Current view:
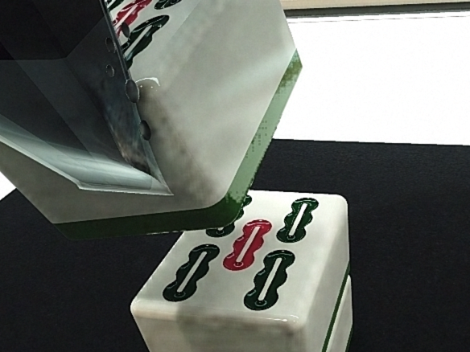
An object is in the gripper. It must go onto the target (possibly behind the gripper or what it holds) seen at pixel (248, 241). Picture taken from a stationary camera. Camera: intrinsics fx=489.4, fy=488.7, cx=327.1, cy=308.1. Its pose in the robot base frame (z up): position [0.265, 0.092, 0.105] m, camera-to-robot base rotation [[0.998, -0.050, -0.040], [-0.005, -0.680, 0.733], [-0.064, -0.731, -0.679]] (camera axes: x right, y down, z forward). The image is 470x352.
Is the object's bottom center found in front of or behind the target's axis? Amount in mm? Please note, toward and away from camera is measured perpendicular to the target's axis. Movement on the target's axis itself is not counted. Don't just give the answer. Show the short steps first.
Bottom at [194, 149], target at [248, 241]
Gap along the axis ≈ 19.7 mm
Pushed straight on, it lands at [218, 240]
Its miss has a component of 7.9 px away from the viewer
Scale that way ≈ 2.73 px/mm
Offset = 7.9 / 2.73 = 2.9 mm
Final answer: 2.9 mm behind
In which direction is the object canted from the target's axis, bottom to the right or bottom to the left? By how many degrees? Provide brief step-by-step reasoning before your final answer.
Bottom at [194, 149]
20 mm back along its center line: [125, 36]
If it were straight, that would be at [161, 22]
The difference has a component of 37.5 px to the left
At about 6.88 px/mm, that's 37.5 / 6.88 = 5.5 mm
Its rear end leans asin(5.5 / 20) = 16° that way, so its bottom points to the right
Final answer: 16 degrees right
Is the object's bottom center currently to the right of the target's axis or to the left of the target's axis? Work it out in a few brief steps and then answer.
Bottom at [194, 149], target at [248, 241]
Gap along the axis ≈ 19.7 mm
Pushed straight on, it lands at [218, 240]
Its miss has a component of 29.1 px to the left
Scale that way ≈ 4.95 px/mm
Offset = 29.1 / 4.95 = 5.9 mm
Final answer: left
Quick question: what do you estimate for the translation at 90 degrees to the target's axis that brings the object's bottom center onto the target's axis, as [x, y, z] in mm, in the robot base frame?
[6.4, -1.2, 0.0]
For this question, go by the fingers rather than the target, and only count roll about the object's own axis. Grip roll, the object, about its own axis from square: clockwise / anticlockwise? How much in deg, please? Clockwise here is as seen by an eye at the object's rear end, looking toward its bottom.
0 degrees
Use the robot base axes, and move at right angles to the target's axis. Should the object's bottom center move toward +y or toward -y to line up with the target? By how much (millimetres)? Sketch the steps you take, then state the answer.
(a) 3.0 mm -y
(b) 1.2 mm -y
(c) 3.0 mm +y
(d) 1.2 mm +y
Move to the right ≈ 5.9 mm, along [0.96, 0.26, 0.00]
Move away from the viewer ≈ -2.9 mm, along [-0.26, 0.96, 0.00]
y: 5.9 × 0.26 + -2.9 × 0.96 = -1.2 mm
Final answer: b
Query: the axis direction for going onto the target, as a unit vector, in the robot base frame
[0.00, 0.00, -1.00]
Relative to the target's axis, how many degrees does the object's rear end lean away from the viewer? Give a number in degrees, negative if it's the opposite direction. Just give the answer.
-4
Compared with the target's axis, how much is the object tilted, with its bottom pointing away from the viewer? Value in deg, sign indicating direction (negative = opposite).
+4
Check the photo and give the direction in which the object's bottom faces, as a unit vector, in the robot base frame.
[0.24, 0.14, -0.96]
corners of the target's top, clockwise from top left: [216, 184], [349, 192], [295, 325], [121, 303]
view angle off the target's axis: 56 degrees
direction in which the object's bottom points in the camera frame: [0.30, 0.59, 0.75]
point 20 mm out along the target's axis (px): [228, 148]
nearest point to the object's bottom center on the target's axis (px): [229, 149]
